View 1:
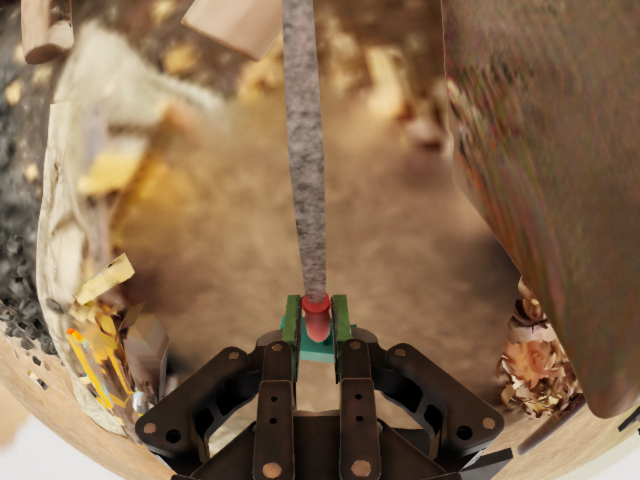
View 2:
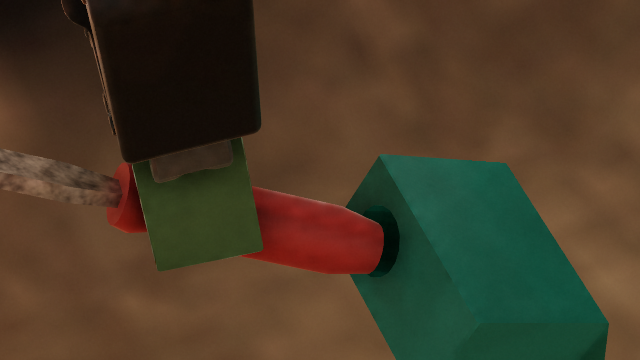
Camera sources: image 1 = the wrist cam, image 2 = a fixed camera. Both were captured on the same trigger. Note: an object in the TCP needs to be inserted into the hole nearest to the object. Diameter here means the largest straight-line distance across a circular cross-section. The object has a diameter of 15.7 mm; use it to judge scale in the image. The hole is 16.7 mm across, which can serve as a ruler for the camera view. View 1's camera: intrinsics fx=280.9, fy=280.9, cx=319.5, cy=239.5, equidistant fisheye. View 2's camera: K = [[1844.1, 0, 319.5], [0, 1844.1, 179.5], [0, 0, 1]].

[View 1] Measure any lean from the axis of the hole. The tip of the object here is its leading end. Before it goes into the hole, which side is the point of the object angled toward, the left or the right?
It's angled toward the left.
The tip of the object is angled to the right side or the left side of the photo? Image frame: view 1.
It is angled to the left side.
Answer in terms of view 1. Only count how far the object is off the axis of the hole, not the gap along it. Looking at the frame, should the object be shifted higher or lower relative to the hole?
Higher
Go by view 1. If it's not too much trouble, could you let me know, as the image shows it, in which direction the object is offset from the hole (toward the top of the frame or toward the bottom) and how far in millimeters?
Toward the bottom of the frame, 0.8 mm
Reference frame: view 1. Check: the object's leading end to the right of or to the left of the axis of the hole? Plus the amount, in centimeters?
0.38 cm left
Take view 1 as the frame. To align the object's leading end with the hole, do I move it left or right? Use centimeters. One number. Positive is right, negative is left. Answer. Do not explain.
0.38
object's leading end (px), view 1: x=318, y=334
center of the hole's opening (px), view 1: x=325, y=334
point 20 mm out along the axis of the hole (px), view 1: x=317, y=326
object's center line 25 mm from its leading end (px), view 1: x=317, y=323
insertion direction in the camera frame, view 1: [0.28, 0.57, 0.77]
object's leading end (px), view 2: x=371, y=248
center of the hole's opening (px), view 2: x=376, y=241
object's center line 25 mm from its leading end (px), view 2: x=273, y=227
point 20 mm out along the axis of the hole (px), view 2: x=307, y=238
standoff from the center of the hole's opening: 0.42 cm
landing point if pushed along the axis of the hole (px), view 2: x=386, y=248
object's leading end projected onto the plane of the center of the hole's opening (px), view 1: x=320, y=336
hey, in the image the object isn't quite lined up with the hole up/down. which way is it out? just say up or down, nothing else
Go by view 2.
down
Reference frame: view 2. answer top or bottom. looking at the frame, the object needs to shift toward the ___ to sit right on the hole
top
